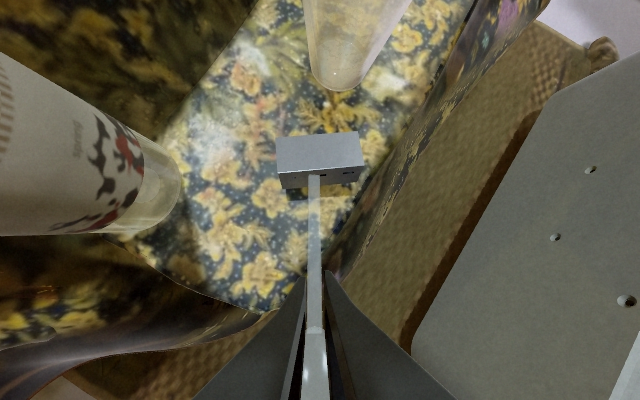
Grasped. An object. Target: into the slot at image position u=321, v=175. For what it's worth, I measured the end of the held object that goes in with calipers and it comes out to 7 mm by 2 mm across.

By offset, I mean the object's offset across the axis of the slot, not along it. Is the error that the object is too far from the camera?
No
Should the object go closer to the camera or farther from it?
Farther
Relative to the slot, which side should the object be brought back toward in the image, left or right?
Right
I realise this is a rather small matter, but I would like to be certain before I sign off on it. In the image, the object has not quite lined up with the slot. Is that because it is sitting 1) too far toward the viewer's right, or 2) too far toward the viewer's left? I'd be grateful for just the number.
2
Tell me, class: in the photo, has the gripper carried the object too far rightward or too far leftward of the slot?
It has carried it too far leftward.
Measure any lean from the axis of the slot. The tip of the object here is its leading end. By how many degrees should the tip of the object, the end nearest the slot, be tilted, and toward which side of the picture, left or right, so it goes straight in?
5° to the left
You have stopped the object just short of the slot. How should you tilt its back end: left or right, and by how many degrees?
Right, 5°
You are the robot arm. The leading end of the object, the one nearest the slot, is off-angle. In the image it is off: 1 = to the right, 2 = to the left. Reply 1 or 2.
1
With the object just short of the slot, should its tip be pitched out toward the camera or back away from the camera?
Out toward the camera
